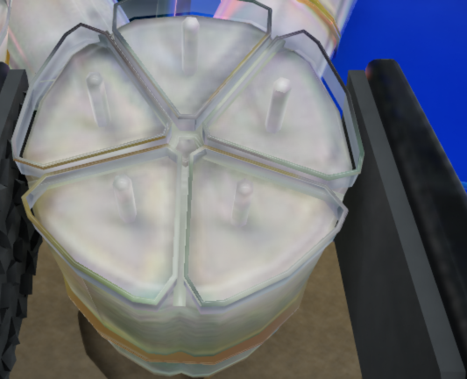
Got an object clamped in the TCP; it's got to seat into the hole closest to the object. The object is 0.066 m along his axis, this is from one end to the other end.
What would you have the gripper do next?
Tilt the object's back end 14° right, pivoting on its leading end. Move the object 6.0 mm right and 3.3 mm up in the image. Then slide it straight in.
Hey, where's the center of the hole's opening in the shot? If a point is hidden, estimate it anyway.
(158, 317)
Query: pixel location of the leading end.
(185, 274)
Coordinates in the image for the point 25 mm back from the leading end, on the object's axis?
(186, 230)
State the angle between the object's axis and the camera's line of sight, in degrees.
16
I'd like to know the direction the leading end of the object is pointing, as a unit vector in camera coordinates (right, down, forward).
[0.03, 0.37, 0.93]
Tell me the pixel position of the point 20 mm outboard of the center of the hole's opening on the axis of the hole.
(177, 298)
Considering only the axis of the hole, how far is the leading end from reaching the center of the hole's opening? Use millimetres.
51.6 mm
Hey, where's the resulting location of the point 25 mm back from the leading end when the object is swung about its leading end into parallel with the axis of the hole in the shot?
(225, 231)
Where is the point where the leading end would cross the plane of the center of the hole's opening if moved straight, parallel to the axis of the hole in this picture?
(134, 329)
